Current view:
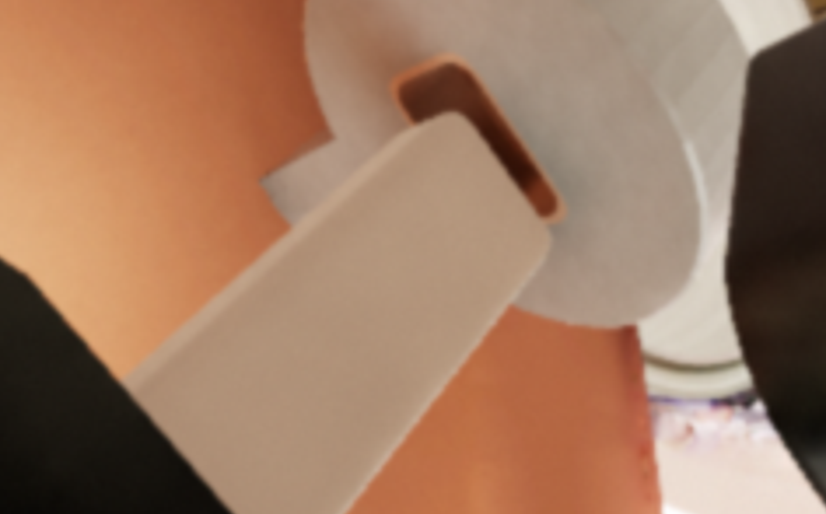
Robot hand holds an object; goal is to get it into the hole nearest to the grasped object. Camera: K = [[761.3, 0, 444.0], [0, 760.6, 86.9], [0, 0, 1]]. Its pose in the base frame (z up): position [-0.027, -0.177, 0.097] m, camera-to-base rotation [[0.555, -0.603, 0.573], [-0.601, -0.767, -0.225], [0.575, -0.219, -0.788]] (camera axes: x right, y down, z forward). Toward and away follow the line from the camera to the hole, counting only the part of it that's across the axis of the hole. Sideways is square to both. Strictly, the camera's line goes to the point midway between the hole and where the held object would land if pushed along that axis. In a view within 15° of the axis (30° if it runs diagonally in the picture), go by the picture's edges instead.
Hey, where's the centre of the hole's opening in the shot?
(473, 148)
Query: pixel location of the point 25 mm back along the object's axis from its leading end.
(382, 285)
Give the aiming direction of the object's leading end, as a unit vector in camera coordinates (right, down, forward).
[0.60, -0.53, 0.60]
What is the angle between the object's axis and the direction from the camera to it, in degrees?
55.7
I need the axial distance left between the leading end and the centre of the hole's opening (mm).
2.1
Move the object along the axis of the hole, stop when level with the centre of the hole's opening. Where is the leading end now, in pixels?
(489, 172)
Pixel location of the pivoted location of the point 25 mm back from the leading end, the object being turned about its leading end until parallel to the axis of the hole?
(381, 286)
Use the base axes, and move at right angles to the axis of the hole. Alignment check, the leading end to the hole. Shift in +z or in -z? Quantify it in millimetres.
0.2 mm +z
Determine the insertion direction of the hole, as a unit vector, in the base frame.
[1.00, -0.09, 0.00]
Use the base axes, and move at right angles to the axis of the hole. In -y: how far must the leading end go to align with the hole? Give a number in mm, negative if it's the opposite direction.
-5.0
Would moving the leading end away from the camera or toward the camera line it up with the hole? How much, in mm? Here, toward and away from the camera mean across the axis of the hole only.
1.9 mm toward
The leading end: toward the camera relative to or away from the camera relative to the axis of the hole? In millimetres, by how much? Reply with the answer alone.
1.9 mm away
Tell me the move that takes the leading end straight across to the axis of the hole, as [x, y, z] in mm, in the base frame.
[0.4, 5.0, 0.2]
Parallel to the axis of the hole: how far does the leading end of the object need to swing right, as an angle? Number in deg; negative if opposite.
0.2
